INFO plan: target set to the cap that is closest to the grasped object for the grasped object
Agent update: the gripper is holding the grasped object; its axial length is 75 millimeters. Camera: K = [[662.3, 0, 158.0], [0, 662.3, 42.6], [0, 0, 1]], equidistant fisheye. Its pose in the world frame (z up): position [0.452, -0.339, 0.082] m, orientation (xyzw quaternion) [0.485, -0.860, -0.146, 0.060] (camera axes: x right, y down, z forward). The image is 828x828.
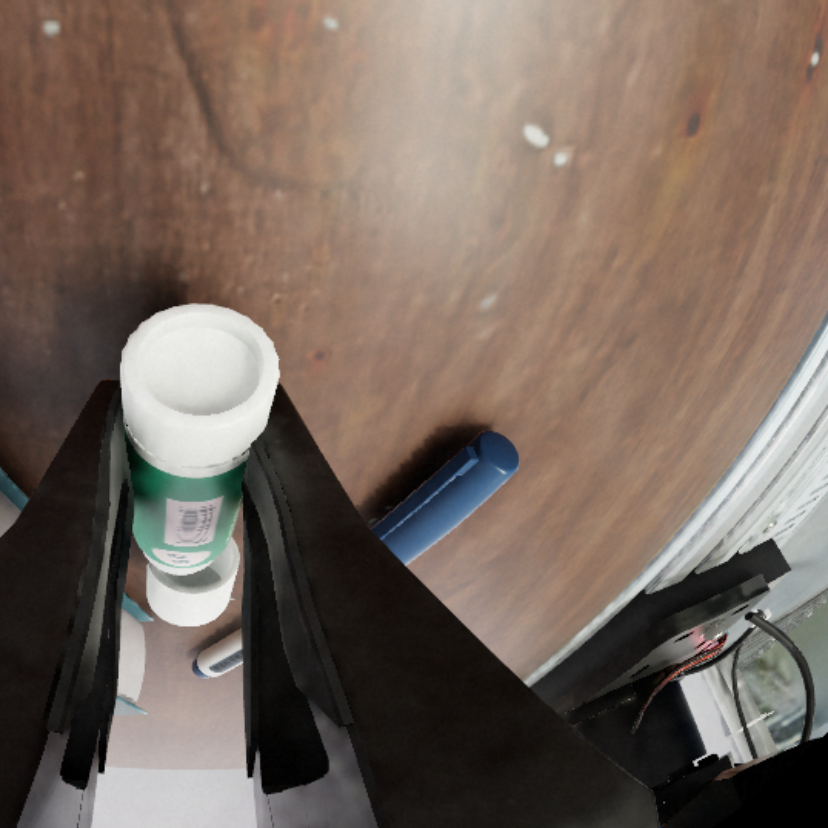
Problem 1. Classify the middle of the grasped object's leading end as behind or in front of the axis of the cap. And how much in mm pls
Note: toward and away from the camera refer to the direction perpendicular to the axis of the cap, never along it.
0.2 mm behind
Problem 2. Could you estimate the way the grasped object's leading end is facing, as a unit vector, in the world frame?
[-0.83, 0.52, -0.20]
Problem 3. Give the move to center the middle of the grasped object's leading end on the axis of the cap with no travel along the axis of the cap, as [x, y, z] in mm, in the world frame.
[-1.6, -2.5, 0.4]
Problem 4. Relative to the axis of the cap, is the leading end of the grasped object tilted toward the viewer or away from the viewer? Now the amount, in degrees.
12° away
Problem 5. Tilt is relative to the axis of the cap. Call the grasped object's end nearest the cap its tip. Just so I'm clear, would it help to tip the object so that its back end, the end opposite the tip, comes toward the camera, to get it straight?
No
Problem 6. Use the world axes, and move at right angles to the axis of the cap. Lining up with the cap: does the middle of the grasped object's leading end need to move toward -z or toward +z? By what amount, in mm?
0.4 mm +z
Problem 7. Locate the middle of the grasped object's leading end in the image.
(180, 544)
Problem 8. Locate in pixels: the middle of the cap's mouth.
(193, 555)
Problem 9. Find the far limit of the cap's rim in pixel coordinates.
(196, 524)
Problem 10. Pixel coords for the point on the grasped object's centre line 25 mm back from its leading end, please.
(185, 505)
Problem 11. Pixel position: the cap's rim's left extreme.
(153, 551)
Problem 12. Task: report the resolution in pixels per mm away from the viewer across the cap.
3.8
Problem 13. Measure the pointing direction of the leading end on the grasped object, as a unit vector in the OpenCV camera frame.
[-0.01, 0.87, 0.49]
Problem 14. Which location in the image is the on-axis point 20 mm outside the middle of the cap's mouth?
(199, 509)
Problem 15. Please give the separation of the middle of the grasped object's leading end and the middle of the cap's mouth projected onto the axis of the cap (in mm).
4.4
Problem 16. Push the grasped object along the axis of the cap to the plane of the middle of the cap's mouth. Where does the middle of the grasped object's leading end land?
(179, 553)
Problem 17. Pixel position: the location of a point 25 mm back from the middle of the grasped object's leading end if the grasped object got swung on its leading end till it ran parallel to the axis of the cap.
(186, 482)
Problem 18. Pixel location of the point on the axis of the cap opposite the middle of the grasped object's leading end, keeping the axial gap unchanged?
(194, 546)
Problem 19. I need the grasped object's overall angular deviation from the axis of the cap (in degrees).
12
